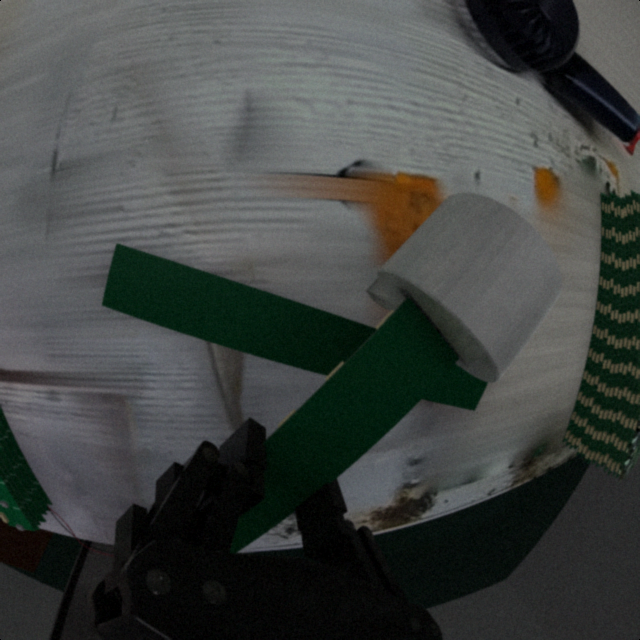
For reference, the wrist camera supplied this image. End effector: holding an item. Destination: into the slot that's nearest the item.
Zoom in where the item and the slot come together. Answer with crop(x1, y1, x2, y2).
crop(210, 250, 490, 530)
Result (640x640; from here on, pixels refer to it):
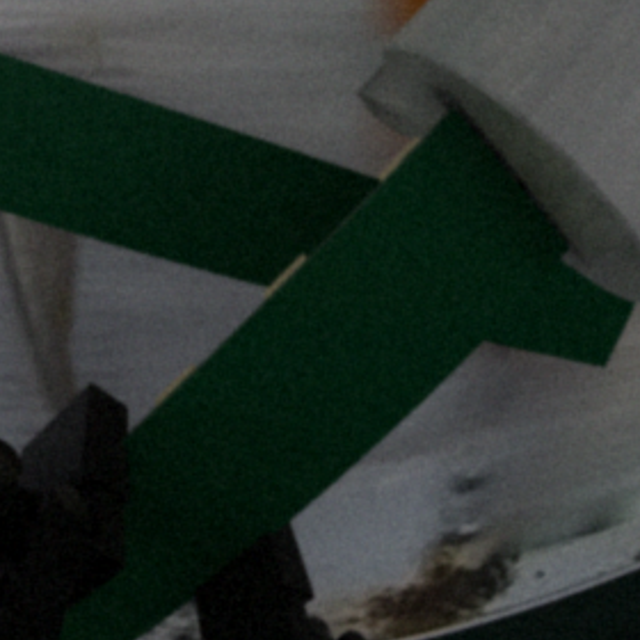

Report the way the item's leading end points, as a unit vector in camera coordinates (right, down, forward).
[0.69, -0.72, -0.04]

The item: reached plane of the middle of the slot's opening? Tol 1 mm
Yes

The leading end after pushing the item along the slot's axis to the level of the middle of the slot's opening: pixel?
(515,177)

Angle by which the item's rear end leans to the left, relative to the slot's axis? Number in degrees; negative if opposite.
+1

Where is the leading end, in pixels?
(513,179)

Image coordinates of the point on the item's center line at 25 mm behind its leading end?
(391,308)

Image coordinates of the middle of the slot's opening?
(514,180)
